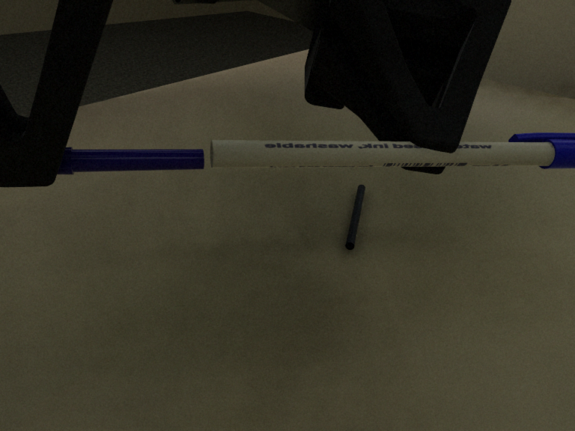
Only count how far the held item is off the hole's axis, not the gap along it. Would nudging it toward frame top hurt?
No
